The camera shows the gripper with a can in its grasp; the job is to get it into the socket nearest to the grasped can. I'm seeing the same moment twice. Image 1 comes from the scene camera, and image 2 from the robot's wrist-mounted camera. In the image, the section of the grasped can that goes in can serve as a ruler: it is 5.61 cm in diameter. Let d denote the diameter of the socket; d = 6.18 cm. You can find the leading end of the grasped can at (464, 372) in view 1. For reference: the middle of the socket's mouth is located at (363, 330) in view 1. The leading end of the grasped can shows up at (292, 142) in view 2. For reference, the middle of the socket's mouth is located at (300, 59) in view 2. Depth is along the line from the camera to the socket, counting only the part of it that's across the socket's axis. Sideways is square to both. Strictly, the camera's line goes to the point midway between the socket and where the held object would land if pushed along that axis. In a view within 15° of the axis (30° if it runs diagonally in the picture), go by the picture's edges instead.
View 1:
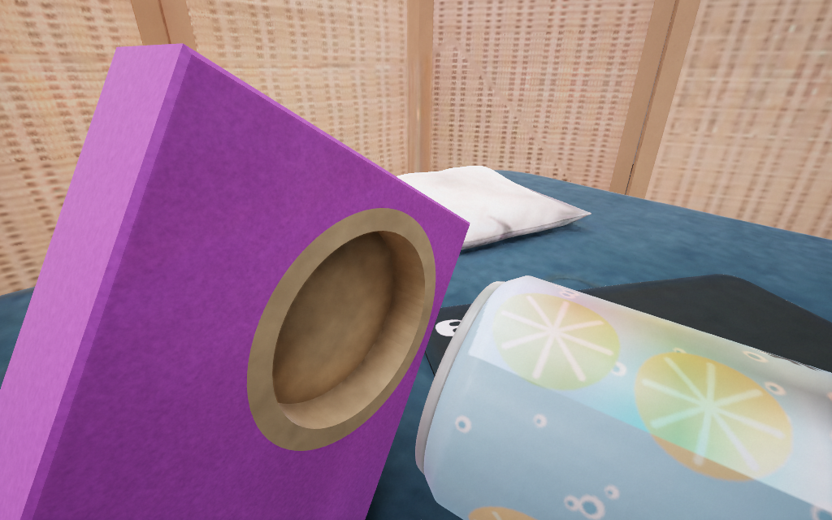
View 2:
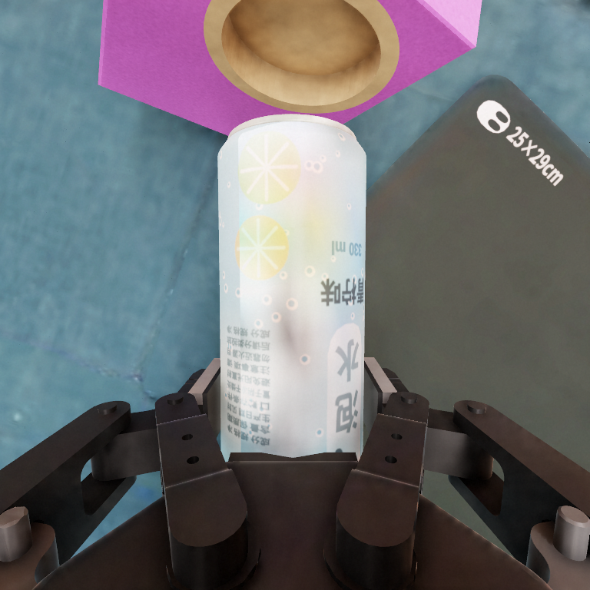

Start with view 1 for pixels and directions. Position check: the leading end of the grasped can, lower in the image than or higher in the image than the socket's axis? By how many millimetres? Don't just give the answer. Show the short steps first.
Leading end at (464, 372), socket at (363, 330)
Gap along the axis ≈ 34.4 mm
Pushed straight in, it lands at (366, 320)
Its miss has a component of 9.9 px up in the image
Scale that way ≈ 3.4 px/mm
Offset = 9.9 / 3.4 = 2.9 mm
=> Higher, 2.9 mm
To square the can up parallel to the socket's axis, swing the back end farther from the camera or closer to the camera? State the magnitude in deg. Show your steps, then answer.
If it were straight, the can would be seen about 69° from end-on
It's seen about 78° from end-on
Its back end leans 78 - 69 = 9° farther from the camera, so its leading end points closer to the camera
=> Closer, 9°
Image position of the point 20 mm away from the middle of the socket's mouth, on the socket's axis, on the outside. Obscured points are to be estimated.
(415, 359)
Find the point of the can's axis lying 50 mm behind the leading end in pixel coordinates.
(694, 482)
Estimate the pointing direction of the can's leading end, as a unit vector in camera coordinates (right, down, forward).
[-0.85, -0.31, 0.42]
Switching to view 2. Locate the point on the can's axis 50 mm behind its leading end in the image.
(291, 274)
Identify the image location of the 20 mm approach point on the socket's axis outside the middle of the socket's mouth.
(293, 109)
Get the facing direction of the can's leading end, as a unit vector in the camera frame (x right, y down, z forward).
[0.01, -1.00, -0.06]
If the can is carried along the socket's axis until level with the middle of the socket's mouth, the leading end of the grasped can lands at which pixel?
(304, 54)
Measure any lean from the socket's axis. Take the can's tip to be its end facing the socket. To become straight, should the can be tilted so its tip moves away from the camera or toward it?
It should be tilted so its tip moves away from the camera.
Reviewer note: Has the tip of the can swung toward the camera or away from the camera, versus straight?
The tip has swung 4° toward the camera.
